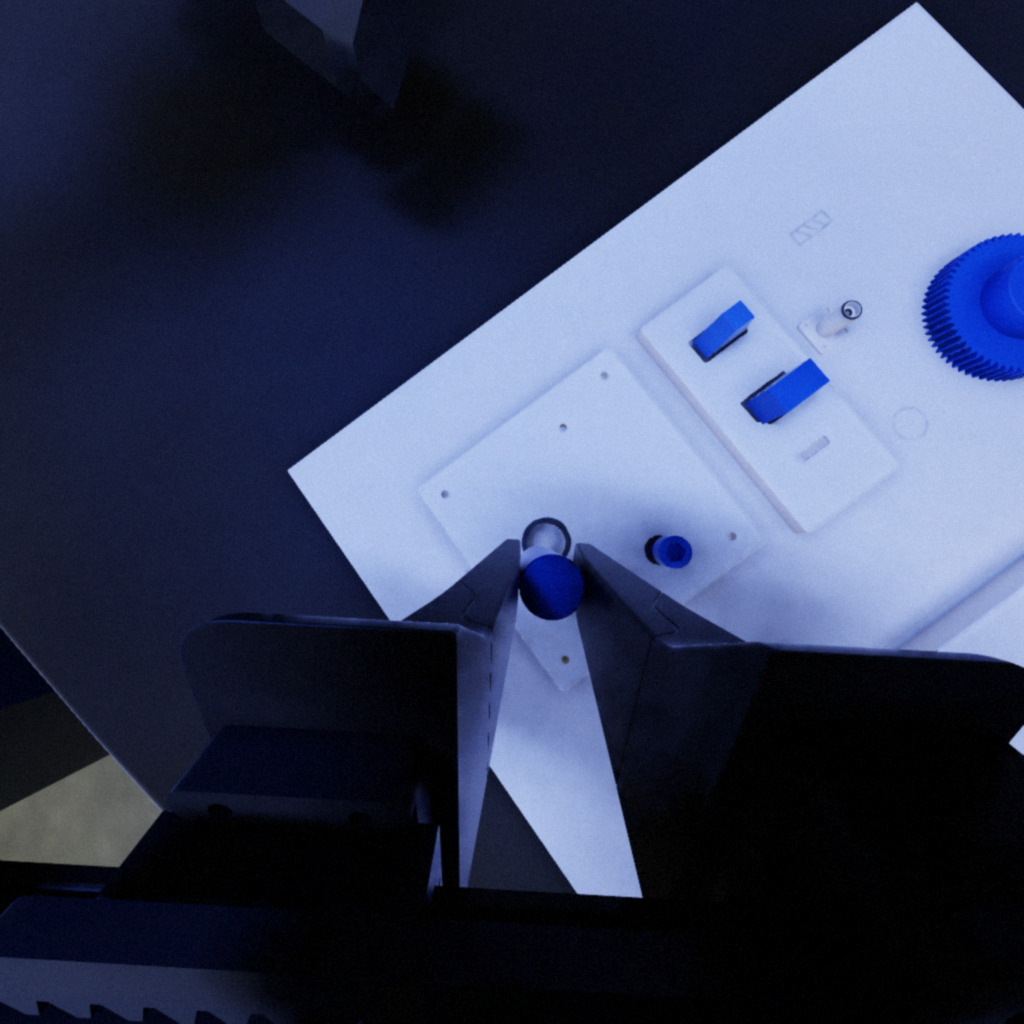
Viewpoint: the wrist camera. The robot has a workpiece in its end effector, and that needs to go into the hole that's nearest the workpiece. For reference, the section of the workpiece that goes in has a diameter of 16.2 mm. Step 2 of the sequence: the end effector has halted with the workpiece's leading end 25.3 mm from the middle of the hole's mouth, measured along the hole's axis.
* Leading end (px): (538, 567)
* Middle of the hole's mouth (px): (546, 542)
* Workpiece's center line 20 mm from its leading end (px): (542, 573)
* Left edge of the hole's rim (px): (526, 542)
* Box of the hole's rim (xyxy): [527, 523, 565, 561]
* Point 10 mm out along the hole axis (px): (547, 542)
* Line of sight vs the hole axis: 2.3 deg
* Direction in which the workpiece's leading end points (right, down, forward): [0.00, 0.05, 1.00]
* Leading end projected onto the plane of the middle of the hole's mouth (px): (537, 562)
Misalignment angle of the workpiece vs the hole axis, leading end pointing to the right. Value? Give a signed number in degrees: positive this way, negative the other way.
-3.0
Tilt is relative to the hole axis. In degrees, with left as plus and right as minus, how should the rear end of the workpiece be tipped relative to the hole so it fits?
+3.0°
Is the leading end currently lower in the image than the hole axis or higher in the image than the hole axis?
Lower
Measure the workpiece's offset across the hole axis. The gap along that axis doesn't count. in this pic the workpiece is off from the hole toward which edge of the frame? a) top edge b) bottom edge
b
